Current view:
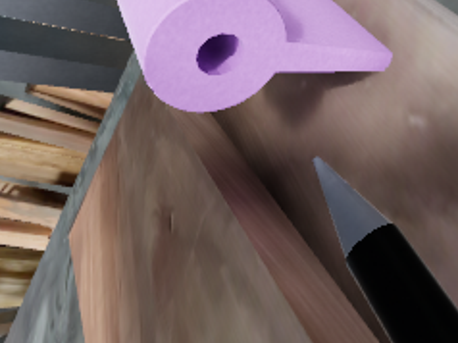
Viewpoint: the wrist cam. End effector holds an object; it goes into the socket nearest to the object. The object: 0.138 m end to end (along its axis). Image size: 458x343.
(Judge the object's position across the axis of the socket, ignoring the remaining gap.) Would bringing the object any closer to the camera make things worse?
No

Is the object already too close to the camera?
No

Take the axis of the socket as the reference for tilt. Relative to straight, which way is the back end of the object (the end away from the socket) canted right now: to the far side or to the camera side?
Far side

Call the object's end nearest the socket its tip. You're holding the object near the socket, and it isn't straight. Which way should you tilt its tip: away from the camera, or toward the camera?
away

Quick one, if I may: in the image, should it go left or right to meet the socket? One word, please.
left

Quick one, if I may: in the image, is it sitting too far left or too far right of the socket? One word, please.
right

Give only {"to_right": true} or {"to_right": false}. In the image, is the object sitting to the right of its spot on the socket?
{"to_right": true}
